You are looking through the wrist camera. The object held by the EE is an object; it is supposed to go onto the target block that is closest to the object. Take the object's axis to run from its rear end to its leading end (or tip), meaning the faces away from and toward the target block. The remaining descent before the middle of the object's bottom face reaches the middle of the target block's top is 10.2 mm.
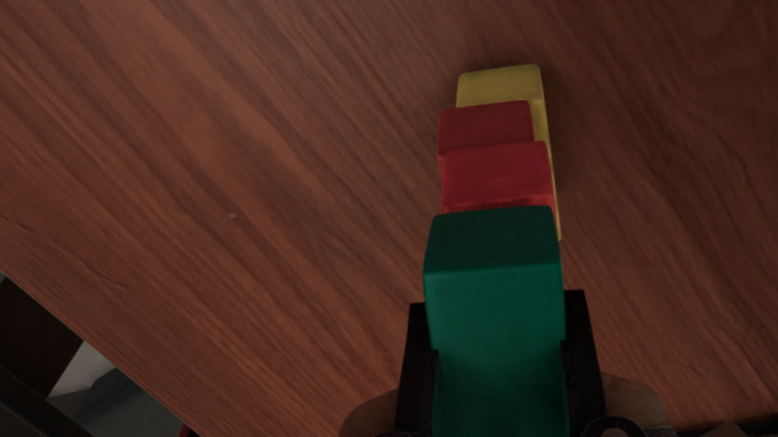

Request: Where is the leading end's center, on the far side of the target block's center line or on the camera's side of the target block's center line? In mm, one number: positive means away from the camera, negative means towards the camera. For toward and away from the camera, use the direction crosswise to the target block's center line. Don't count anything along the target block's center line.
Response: -2.0
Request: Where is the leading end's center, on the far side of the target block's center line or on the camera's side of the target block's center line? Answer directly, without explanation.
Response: camera's side
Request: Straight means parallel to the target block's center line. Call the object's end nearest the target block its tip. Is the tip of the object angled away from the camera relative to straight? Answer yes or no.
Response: yes
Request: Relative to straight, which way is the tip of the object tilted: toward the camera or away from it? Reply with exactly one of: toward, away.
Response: away
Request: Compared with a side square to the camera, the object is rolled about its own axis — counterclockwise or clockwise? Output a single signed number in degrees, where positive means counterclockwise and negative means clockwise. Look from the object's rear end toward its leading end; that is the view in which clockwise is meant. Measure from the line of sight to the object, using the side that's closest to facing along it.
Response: 3.4
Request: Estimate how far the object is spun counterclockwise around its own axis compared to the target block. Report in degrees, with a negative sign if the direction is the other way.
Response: -1.3
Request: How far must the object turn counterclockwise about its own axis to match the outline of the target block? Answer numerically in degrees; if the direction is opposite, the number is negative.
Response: 1.3
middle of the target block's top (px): (508, 292)
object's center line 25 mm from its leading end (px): (504, 377)
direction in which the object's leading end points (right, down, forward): [0.00, -0.34, 0.94]
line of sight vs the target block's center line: 41.9 deg
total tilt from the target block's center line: 10.1 deg
